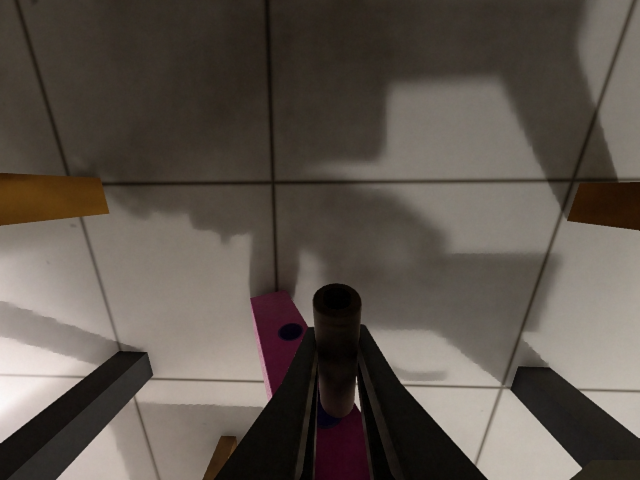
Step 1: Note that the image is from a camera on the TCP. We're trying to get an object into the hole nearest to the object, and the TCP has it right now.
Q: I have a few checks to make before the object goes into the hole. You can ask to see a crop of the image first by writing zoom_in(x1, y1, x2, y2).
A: zoom_in(220, 250, 450, 480)
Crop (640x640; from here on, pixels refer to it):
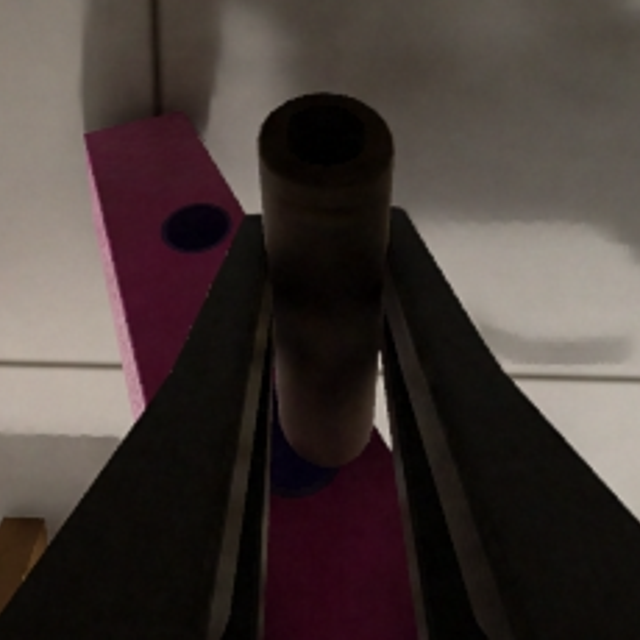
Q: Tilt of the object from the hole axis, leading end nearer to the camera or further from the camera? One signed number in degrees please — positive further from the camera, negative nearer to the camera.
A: 13
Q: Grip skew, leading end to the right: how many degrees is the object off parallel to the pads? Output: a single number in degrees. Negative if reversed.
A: 0
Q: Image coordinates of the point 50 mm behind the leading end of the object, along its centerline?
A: (325, 249)
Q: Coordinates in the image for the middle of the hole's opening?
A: (292, 432)
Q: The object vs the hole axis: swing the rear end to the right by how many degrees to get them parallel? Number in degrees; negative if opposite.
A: 1
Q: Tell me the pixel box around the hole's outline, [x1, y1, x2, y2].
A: [244, 385, 339, 489]
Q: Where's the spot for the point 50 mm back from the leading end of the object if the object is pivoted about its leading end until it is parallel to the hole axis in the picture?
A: (328, 197)
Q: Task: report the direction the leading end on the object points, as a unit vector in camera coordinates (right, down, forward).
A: [0.04, 0.89, 0.46]
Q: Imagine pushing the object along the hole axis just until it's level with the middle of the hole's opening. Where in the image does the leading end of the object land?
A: (325, 439)
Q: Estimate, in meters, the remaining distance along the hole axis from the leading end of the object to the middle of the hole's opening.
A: 0.008 m
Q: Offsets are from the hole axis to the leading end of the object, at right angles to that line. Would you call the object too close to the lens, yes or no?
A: Yes
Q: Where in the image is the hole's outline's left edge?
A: (244, 430)
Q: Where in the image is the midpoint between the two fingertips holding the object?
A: (323, 231)
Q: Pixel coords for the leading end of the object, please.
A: (326, 409)
